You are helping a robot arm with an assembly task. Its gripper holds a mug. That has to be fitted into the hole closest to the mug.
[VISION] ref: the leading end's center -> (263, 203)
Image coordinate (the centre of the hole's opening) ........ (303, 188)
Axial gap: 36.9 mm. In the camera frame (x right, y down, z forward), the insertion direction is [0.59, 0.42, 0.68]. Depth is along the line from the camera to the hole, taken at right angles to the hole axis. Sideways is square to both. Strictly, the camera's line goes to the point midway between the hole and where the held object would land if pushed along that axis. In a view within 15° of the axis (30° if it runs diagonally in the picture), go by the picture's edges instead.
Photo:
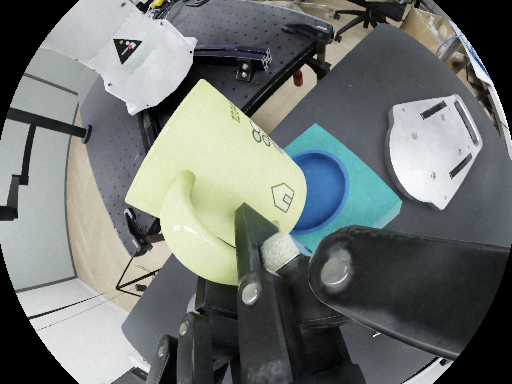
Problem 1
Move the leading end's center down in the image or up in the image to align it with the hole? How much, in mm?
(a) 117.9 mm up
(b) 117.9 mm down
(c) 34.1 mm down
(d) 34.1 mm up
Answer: d

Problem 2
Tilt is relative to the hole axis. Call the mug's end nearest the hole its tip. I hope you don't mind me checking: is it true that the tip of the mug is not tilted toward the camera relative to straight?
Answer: No

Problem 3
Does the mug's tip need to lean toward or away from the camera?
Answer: It needs to lean away from the camera.

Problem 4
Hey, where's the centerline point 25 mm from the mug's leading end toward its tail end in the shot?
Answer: (241, 189)

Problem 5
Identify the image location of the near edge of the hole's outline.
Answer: (334, 212)

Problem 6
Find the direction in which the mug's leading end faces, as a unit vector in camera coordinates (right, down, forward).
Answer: [0.68, 0.45, 0.58]

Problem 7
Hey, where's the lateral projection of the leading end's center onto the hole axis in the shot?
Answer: (285, 169)

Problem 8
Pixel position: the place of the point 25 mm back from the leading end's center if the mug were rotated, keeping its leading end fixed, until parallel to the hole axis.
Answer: (244, 190)

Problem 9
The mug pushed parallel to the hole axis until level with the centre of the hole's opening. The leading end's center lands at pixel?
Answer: (284, 217)
